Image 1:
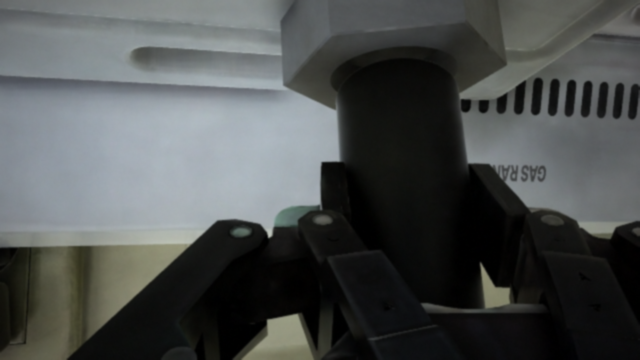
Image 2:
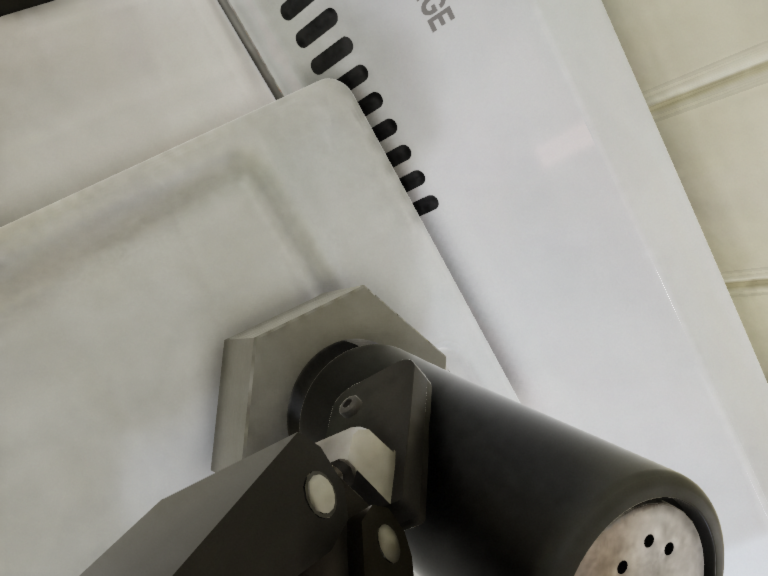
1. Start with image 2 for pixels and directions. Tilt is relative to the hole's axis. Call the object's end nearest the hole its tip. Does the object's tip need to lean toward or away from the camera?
It needs to lean toward the camera.

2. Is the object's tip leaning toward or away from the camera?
It's leaning away from the camera.

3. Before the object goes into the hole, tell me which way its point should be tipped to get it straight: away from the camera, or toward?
Toward

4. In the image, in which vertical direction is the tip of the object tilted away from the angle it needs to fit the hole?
Up

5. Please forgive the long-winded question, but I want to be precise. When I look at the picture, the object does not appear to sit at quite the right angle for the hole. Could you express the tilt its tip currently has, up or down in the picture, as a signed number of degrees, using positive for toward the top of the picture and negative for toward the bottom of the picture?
+13.2°

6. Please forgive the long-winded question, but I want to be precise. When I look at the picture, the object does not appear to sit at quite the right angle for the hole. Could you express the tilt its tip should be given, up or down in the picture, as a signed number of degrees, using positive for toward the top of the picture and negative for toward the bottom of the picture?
-13.2°
